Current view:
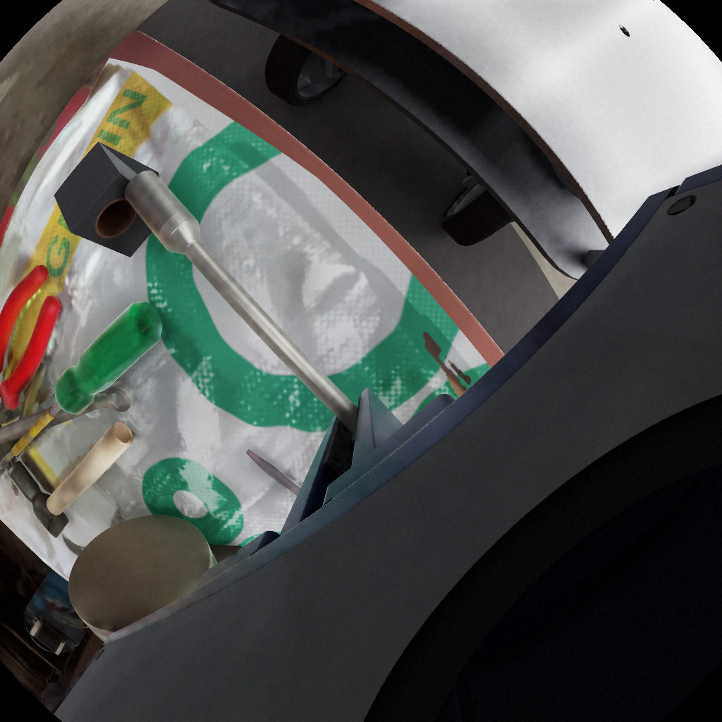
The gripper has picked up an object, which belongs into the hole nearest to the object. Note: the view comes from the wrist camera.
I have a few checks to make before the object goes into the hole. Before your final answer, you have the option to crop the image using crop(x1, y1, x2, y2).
crop(30, 90, 240, 300)
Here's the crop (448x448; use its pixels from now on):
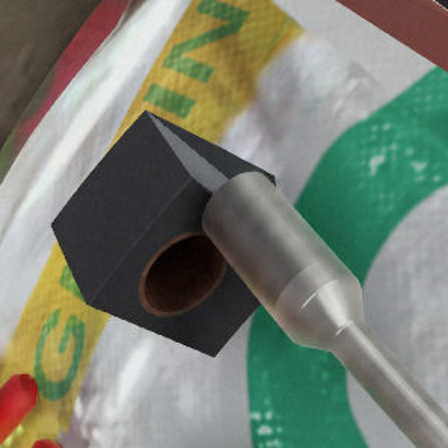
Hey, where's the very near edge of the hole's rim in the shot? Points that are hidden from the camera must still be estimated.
[164, 250]
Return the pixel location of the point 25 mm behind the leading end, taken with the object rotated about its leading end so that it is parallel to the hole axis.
[287, 271]
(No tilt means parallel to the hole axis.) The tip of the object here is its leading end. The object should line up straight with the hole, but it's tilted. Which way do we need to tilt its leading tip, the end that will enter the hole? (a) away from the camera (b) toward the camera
a
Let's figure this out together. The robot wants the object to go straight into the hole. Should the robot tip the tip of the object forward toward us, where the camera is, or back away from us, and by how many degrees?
Back away from us, 6 degrees.
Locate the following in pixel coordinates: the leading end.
[235, 204]
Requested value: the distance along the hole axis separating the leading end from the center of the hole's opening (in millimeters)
3 mm
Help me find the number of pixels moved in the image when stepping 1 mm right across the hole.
4.6
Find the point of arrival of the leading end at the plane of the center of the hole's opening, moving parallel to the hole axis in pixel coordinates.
[230, 197]
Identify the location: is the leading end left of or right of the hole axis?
right
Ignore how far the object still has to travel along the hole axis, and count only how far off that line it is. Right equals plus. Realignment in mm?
-17 mm
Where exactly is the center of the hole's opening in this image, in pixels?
[184, 274]
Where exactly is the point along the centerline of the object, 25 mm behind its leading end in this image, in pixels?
[294, 275]
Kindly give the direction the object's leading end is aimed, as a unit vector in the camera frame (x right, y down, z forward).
[-0.67, -0.72, -0.16]
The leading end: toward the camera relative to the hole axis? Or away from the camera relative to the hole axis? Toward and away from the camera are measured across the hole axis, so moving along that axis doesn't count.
toward
